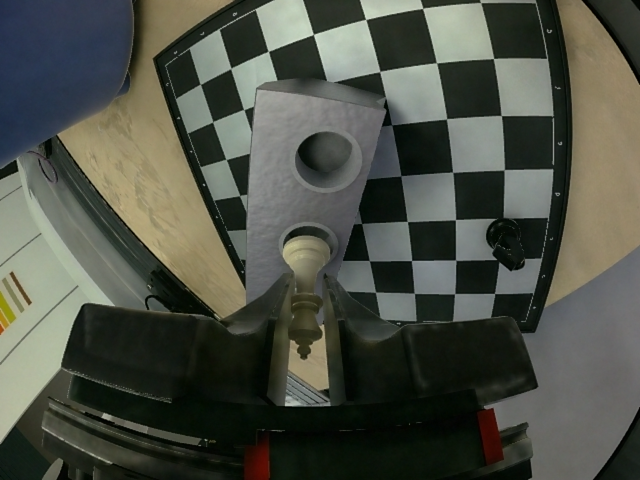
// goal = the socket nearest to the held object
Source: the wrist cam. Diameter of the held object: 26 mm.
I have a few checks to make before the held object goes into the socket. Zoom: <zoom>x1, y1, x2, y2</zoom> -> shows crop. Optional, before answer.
<zoom>180, 230, 400, 450</zoom>
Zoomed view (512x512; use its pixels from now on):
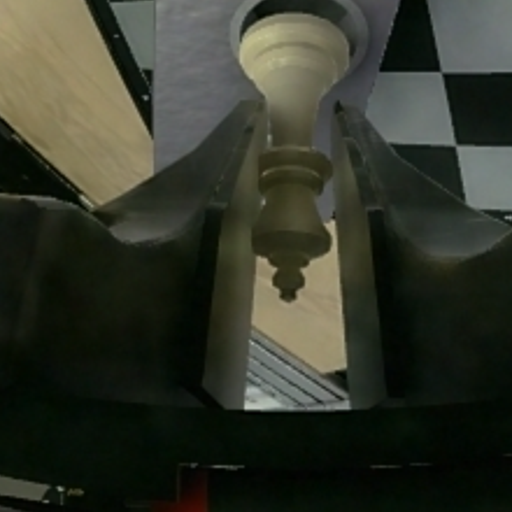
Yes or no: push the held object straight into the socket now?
No. Tilt the held object's back end 10° toward the camera, pivoting on its leading end. Then guide it straight in.
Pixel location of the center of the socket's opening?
[298, 39]
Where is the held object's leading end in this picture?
[294, 48]
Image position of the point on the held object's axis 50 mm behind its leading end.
[289, 246]
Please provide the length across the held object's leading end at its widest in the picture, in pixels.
108 px
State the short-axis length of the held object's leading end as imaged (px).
69 px
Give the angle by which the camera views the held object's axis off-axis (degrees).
51°
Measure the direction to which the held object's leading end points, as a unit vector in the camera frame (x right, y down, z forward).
[-0.01, -0.75, 0.67]
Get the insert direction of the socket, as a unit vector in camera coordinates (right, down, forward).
[-0.01, -0.61, 0.79]
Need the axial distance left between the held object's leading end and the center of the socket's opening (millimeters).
3.4 mm
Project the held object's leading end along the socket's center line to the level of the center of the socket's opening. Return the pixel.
[294, 39]
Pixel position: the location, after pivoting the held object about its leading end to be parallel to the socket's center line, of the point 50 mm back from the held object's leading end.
[288, 223]
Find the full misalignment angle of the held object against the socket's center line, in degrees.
10°
